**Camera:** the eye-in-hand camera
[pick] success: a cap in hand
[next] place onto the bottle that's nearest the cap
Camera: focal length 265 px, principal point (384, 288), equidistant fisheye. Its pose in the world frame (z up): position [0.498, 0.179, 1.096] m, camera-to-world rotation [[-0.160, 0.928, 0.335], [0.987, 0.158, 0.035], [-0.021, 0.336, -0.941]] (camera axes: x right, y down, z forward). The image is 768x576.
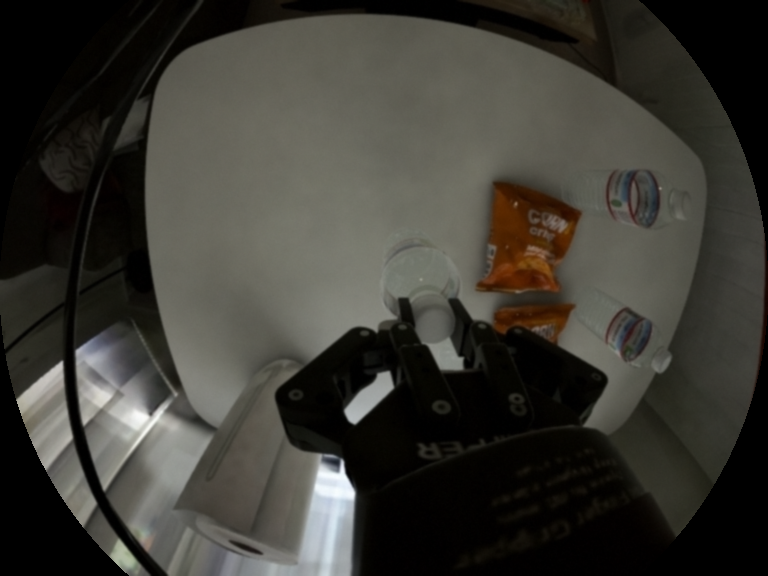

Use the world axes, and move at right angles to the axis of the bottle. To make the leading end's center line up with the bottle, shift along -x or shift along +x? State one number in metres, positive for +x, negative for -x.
-0.0019
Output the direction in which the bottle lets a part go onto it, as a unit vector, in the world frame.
[0.00, 0.00, -1.00]
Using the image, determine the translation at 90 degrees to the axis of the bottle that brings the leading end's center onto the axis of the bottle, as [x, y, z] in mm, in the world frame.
[-1.9, -0.9, 0.0]
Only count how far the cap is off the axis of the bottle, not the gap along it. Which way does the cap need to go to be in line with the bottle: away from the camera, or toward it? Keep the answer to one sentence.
It needs to go toward the camera.
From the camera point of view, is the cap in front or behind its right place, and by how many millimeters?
Behind, 2.0 mm
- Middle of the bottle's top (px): (427, 307)
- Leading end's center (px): (429, 314)
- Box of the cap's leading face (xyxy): [406, 293, 451, 333]
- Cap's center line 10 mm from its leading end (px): (431, 321)
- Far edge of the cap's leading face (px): (434, 332)
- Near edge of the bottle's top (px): (420, 286)
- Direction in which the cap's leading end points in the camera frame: [0.00, -0.36, 0.93]
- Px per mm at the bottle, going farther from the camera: 1.4
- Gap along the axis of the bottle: 0.0062 m
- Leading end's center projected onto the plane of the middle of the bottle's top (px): (427, 310)
